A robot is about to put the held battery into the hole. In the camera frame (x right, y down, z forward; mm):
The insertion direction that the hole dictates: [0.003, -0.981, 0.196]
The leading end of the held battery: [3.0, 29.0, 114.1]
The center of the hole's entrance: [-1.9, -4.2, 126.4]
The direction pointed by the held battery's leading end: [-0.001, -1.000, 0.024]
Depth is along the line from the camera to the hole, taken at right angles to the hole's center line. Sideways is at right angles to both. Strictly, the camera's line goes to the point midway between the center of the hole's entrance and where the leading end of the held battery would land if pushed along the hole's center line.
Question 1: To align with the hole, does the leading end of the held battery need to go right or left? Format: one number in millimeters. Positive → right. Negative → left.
-5.1

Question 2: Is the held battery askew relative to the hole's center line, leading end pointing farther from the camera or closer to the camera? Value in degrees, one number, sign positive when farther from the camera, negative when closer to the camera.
-10

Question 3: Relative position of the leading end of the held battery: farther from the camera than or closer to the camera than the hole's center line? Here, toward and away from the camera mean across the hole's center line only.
closer
